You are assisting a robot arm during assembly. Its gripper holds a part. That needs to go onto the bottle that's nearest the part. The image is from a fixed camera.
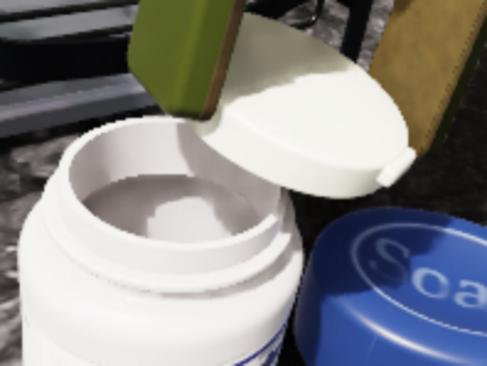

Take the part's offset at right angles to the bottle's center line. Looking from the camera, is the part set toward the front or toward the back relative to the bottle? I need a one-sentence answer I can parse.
It is set toward the back.
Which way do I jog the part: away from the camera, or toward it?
toward
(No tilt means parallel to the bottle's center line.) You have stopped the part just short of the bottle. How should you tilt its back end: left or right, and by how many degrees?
Left, 15°
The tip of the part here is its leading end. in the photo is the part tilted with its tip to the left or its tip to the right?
left
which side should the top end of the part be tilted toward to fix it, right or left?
left
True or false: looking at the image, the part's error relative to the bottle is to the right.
True
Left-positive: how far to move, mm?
15.4 mm
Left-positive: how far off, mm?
-15.4 mm
